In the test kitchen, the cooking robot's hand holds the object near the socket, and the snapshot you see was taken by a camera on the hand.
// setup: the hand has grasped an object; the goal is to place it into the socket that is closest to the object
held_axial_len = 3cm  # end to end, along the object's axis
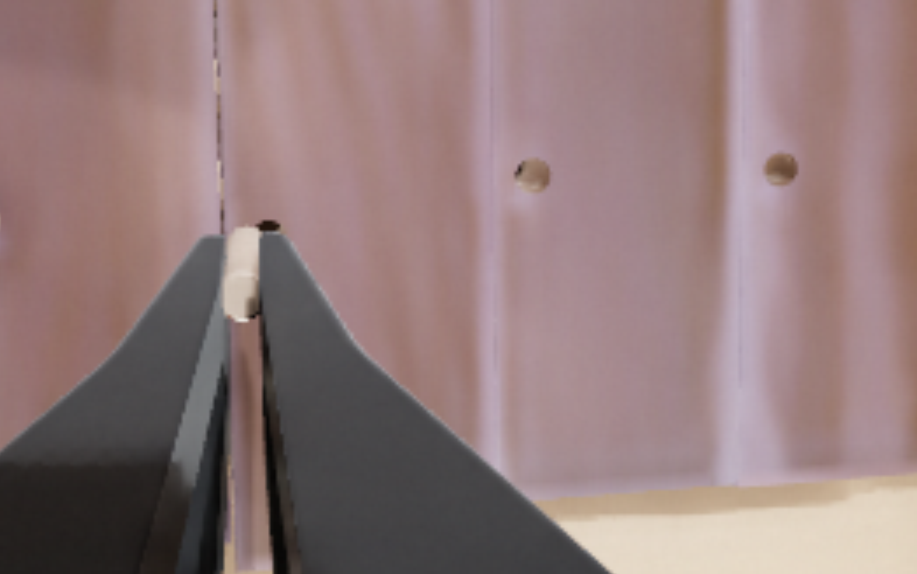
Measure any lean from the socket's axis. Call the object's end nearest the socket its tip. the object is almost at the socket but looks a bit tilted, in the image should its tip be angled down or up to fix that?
its tip should be angled up.
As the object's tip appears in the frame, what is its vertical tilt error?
Tip tilted down
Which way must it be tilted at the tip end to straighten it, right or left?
left
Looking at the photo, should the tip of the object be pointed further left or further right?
It should be pointed further left.
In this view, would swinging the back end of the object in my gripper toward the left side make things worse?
Yes
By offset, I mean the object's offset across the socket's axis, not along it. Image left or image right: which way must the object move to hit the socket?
Image right
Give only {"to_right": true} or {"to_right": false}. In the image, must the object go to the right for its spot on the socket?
{"to_right": true}
